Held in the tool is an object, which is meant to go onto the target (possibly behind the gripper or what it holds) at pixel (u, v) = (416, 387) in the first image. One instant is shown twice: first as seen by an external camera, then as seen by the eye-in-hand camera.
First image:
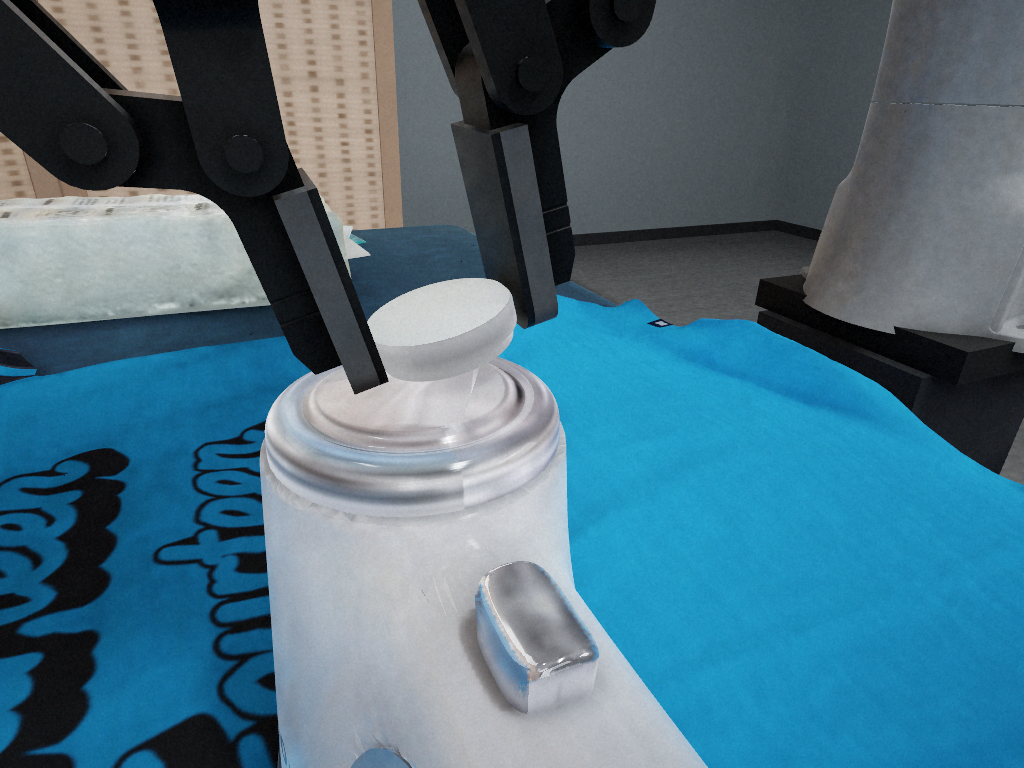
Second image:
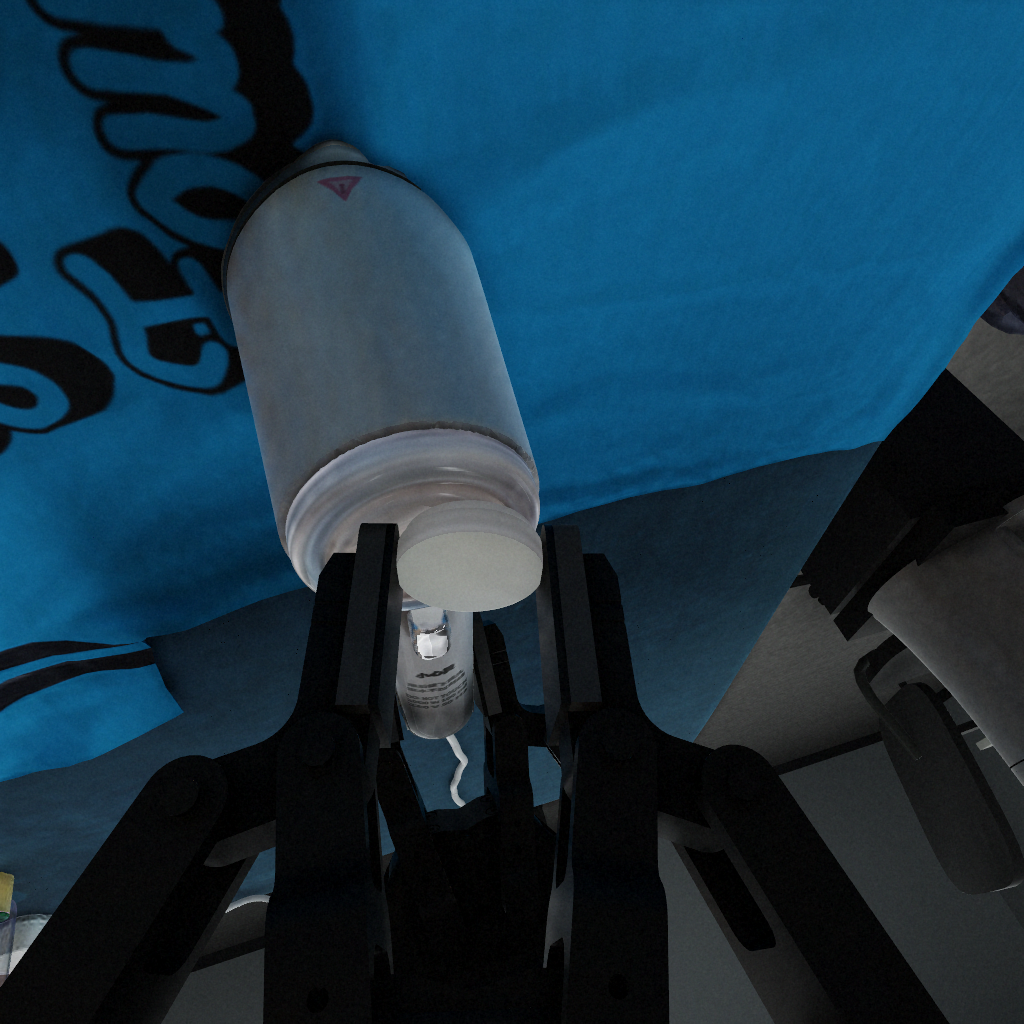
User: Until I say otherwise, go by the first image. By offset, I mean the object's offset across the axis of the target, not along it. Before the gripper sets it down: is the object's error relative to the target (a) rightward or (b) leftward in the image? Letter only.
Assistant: a
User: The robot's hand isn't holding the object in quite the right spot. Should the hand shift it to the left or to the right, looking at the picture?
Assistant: It should shift it to the left.
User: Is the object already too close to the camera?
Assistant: No
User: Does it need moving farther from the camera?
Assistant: No.
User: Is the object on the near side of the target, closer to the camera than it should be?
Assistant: No
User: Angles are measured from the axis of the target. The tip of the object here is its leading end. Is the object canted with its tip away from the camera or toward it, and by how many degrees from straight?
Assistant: Tip away from the camera, 4.2°
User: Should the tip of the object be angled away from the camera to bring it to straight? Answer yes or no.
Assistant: no
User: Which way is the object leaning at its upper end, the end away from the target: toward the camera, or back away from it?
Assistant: Toward the camera
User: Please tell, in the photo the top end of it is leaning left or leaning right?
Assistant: left
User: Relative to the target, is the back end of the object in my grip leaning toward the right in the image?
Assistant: No
